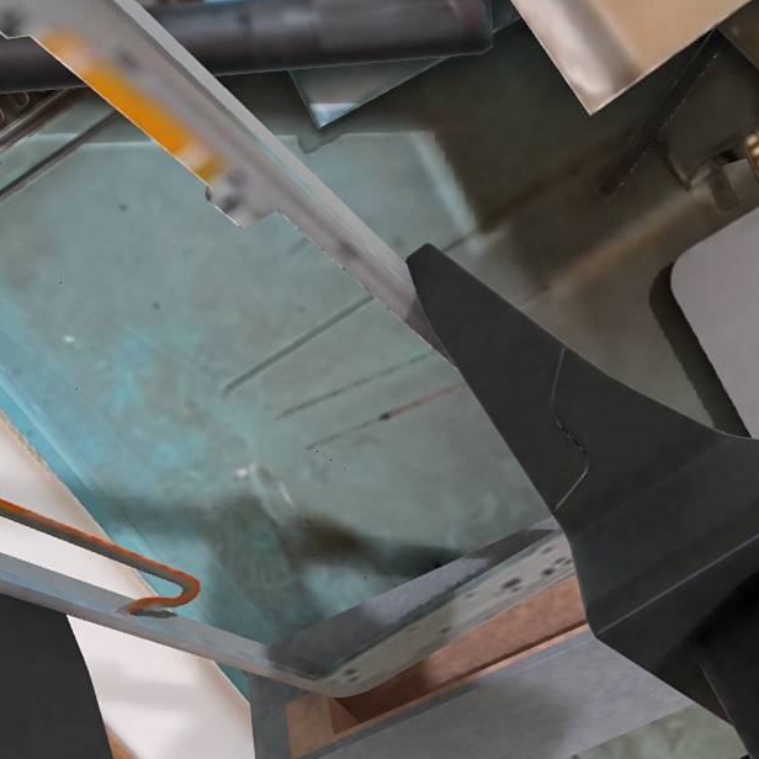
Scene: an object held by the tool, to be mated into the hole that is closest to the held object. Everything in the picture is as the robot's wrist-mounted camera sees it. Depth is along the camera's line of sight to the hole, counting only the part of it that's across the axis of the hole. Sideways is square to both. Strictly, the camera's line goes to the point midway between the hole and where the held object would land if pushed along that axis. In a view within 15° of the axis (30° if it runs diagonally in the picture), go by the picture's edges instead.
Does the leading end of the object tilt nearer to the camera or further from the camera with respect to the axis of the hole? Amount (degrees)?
8° further

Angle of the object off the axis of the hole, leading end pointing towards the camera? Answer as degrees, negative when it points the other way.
-8

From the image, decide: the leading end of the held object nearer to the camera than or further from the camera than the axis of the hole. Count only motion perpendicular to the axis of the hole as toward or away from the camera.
further

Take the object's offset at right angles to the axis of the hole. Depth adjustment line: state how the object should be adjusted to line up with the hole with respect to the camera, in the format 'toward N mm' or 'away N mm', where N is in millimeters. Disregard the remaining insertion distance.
toward 1 mm

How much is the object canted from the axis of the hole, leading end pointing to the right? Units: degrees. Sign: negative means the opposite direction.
+13

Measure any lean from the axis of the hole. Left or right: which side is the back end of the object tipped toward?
Left
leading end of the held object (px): [492, 604]
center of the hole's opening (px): [501, 637]
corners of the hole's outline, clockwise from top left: [326, 692], [670, 537], [690, 577], [333, 735]
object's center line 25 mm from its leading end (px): [427, 569]
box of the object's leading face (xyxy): [353, 505, 646, 696]
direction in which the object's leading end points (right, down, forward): [0.50, 0.39, 0.78]
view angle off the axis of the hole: 35°
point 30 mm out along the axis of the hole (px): [444, 560]
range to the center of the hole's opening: 21.5 cm
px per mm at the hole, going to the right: 4.9
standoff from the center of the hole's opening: 10 mm
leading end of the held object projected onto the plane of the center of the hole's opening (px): [508, 627]
